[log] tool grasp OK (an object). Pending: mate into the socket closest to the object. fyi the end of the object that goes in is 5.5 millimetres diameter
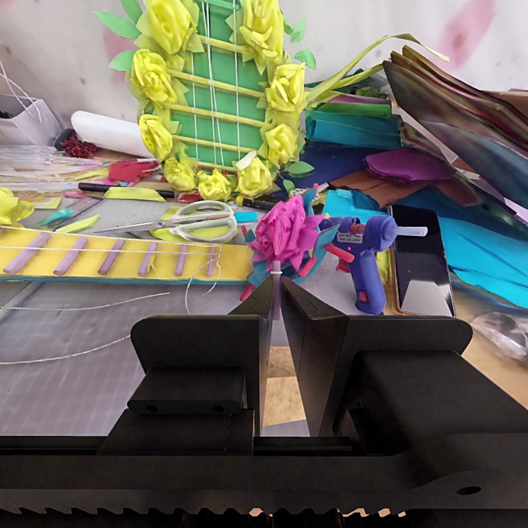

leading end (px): (276, 319)
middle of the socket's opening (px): (267, 364)
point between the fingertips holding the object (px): (274, 283)
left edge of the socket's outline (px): (262, 363)
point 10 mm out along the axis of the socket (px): (270, 349)
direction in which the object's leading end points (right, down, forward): [0.00, 1.00, 0.02]
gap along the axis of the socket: 27 mm
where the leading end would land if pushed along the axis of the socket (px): (268, 359)
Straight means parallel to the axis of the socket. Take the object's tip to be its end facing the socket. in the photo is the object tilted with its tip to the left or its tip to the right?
right
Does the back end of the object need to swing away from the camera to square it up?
Yes
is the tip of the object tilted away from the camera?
yes
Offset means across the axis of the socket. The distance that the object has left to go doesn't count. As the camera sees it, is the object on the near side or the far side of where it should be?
the far side
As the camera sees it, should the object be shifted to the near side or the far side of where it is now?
the near side
